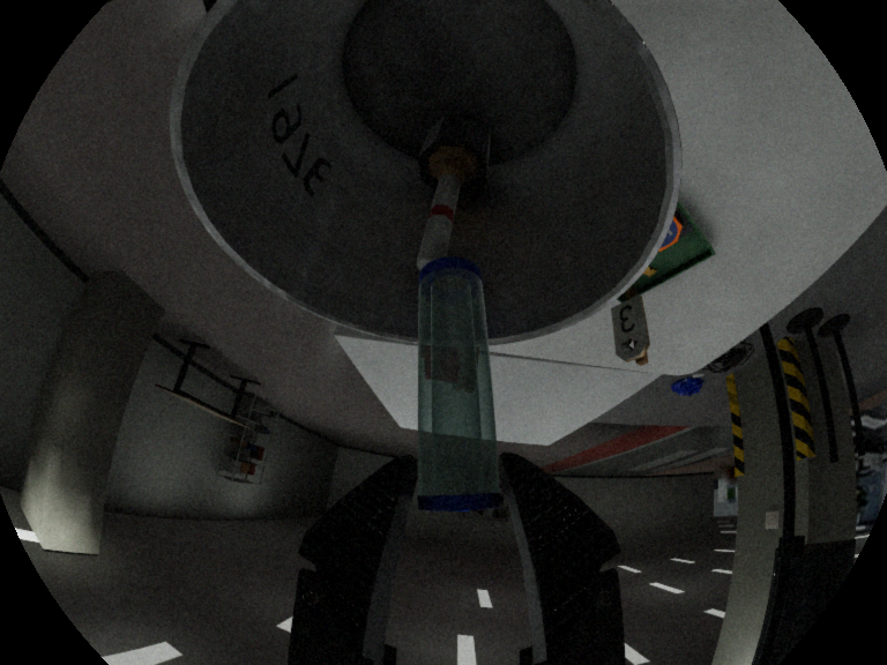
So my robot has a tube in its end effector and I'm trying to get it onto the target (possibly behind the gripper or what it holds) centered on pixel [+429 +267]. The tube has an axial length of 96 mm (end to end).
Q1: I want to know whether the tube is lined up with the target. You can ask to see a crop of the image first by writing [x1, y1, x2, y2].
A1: [370, 240, 510, 380]
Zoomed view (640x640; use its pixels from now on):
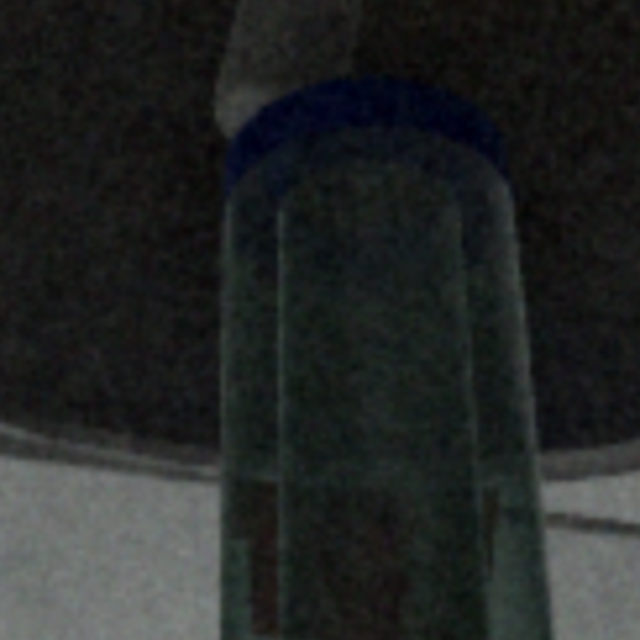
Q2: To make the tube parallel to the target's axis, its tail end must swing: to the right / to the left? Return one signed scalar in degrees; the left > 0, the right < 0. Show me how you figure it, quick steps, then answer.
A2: Leading end at (366, 168)
30 mm back along its center line: (378, 440)
If it were straight, that would be at (319, 438)
The difference has a component of 58.2 px to the right
At about 11.33 px/mm, that's 58.2 / 11.33 = 5.1 mm
Its tail end leans asin(5.1 / 30) = 10° that way, so its leading end points to the left
=> 10
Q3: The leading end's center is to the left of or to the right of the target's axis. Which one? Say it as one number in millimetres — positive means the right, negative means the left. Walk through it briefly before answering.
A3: Leading end at (366, 168), target at (272, 127)
Gap along the axis ≈ 3.0 mm
Pushed straight on, it lands at (370, 145)
Its miss has a component of 99.6 px to the right
Scale that way ≈ 10.03 px/mm
Offset = 99.6 / 10.03 = 9.9 mm
=> 9.9
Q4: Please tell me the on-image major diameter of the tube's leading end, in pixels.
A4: 283 px
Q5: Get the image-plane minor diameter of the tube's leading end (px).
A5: 175 px
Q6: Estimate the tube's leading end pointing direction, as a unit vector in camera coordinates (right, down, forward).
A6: [-0.02, -0.88, 0.47]
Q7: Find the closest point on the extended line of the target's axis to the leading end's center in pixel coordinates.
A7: (267, 150)
